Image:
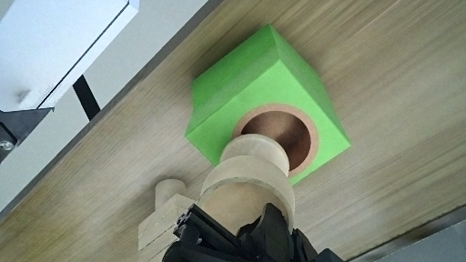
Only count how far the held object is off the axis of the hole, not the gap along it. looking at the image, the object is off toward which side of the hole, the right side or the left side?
the left side
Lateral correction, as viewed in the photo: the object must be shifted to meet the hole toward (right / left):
Right
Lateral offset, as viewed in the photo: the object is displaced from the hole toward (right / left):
Left
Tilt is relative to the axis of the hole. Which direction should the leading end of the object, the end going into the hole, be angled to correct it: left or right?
left
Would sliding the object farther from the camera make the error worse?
Yes
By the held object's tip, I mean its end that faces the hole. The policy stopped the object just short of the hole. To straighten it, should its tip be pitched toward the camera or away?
Its tip should be pitched toward the camera.
